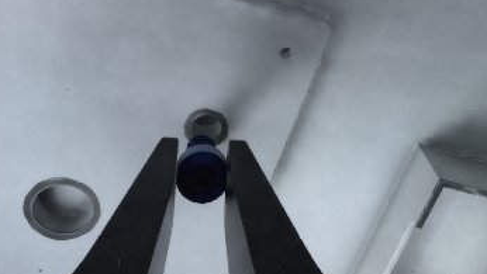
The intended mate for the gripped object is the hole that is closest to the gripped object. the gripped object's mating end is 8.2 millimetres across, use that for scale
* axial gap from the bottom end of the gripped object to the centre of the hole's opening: 4 mm
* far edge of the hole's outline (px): (206, 142)
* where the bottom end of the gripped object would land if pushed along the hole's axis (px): (200, 142)
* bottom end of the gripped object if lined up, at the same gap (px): (206, 135)
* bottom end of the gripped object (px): (201, 149)

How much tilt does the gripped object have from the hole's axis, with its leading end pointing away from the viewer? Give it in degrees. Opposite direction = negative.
+18.4
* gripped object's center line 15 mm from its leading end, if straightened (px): (201, 179)

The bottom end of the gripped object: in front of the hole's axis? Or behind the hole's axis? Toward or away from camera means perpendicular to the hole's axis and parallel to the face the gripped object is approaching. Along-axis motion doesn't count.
behind

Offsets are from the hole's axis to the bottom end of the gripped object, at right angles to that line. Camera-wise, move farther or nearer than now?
Nearer
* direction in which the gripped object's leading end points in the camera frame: [-0.13, -0.06, 0.99]

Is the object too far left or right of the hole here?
left

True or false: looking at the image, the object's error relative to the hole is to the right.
False
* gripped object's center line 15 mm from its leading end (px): (201, 162)

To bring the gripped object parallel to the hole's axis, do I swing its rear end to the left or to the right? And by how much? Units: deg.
left, 0.6°

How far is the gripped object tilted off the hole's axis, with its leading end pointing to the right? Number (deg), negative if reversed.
-0.6
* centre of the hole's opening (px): (206, 128)
